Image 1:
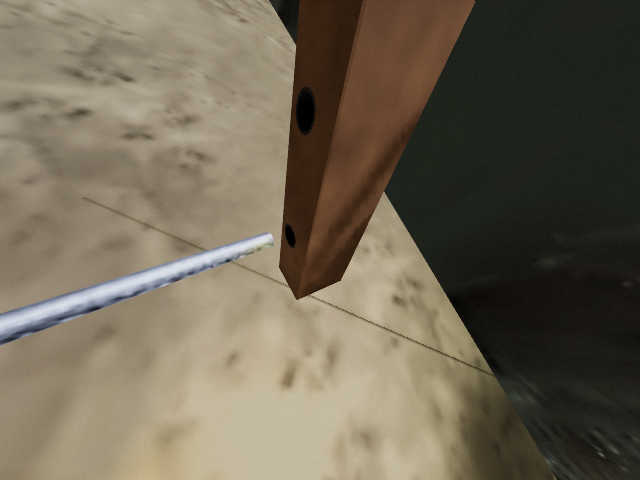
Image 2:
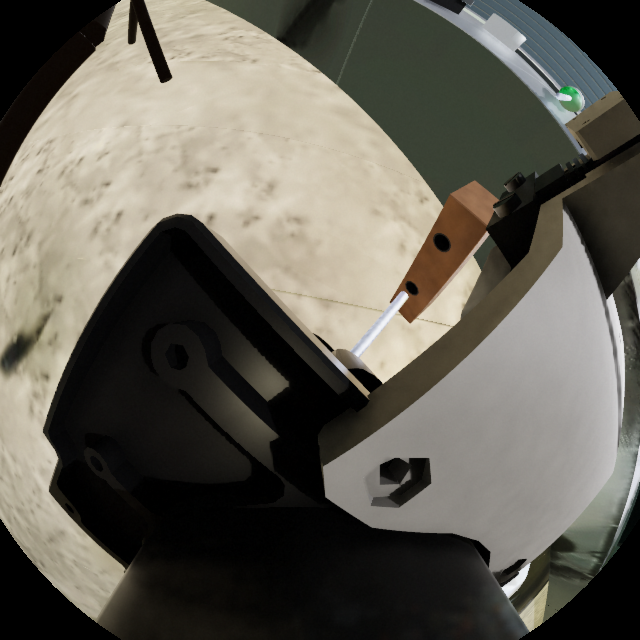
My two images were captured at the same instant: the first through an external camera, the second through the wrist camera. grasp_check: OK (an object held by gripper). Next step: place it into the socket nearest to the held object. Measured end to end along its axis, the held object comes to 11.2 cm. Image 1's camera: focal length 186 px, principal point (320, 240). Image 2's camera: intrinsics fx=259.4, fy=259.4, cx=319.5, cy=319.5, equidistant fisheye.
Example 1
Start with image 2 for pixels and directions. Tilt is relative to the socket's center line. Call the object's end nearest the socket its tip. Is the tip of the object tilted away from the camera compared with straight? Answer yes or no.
yes
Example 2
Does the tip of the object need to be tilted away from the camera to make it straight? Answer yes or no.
no
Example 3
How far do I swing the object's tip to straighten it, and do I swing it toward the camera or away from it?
4.6°, toward the camera
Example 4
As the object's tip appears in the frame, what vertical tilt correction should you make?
Tip tilted down
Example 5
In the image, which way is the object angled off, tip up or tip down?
Tip up
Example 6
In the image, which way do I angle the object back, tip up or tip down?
Tip down
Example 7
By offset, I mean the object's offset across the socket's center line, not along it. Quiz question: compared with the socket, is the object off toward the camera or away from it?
Toward it
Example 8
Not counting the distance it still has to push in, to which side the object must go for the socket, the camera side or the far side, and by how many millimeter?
To the far side, 1.5 mm.
